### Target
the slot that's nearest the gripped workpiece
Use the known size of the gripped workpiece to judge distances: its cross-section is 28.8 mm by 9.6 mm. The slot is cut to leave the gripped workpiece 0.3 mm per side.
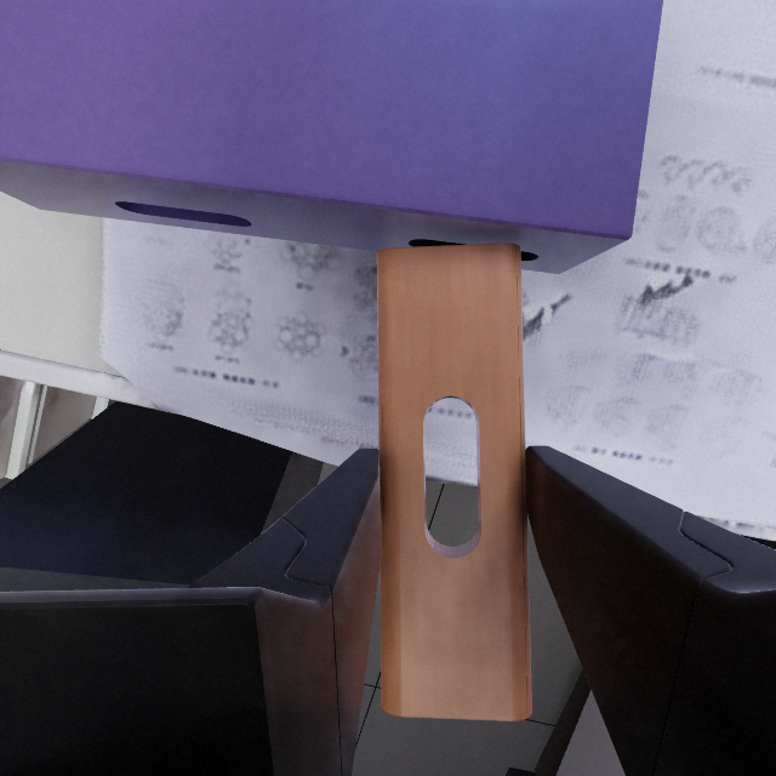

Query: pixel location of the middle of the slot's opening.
(473, 250)
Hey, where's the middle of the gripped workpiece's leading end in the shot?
(447, 252)
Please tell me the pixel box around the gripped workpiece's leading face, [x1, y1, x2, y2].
[376, 243, 520, 261]
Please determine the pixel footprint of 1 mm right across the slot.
4.5
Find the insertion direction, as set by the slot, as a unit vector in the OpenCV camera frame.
[0.12, -0.99, -0.04]
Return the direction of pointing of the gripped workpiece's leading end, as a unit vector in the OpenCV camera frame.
[-0.01, -1.00, 0.06]
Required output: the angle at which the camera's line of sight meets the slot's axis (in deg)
77
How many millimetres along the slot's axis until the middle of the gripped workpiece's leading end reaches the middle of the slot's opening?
4.0 mm
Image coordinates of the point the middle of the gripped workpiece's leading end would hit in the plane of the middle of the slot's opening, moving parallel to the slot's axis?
(450, 232)
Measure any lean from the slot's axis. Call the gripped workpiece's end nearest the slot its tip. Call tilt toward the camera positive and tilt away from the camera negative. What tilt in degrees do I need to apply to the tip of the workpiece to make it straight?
+5°
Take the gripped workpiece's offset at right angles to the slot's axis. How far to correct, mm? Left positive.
-5.3 mm
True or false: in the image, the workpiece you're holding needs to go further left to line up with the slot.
False
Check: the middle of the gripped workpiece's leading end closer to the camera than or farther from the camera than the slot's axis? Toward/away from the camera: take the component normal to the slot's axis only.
Closer
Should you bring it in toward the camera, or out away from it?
Out away from it
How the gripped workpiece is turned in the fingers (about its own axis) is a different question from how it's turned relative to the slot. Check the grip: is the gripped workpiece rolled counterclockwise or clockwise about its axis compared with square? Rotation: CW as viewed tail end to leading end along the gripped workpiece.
Counterclockwise
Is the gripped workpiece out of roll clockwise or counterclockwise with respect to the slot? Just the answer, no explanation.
Counterclockwise
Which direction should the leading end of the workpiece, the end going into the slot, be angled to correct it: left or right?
right
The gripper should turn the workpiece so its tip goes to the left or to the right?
So the tip goes to the right.
